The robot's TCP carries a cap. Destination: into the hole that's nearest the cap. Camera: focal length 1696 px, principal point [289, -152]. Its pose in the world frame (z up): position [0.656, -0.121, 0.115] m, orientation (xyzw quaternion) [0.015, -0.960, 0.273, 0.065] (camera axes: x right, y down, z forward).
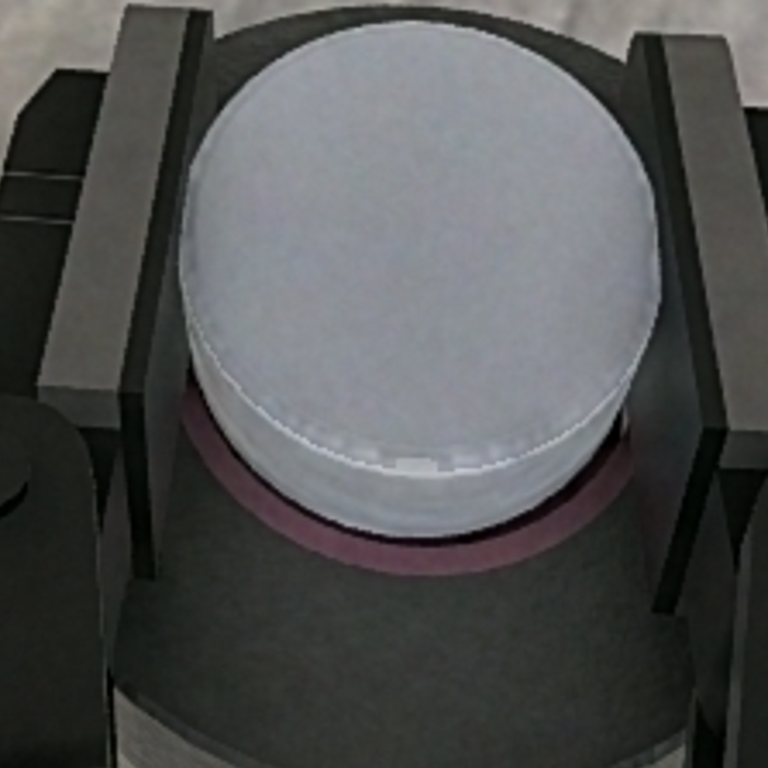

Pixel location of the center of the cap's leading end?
[409, 313]

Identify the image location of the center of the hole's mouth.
[414, 327]

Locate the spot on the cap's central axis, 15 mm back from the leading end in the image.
[419, 232]

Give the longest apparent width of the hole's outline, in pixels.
451 px

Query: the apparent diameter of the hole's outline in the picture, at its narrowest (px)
395 px

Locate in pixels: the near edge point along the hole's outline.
[392, 545]

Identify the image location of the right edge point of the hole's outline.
[640, 357]

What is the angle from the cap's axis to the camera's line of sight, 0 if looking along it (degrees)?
22°

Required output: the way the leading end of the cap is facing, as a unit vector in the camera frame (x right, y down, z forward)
[0.01, 0.60, 0.80]

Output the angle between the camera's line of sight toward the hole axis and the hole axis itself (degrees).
32°

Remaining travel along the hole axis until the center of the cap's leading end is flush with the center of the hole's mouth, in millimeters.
3.0 mm

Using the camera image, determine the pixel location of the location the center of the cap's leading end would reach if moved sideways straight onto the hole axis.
[416, 307]

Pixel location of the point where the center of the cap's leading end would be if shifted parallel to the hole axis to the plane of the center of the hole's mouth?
[407, 333]

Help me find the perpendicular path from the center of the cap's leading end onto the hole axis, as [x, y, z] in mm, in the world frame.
[-0.6, -0.5, -0.1]

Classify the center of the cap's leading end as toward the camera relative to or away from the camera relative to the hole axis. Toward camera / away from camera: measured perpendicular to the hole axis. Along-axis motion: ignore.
toward

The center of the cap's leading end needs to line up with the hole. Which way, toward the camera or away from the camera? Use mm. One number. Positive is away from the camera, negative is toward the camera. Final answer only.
+0.6

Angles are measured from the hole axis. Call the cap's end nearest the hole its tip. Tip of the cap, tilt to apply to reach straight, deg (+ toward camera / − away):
10°

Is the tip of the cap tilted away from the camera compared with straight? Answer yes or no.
yes

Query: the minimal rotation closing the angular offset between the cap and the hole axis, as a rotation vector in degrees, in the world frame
[10, -1, -2]
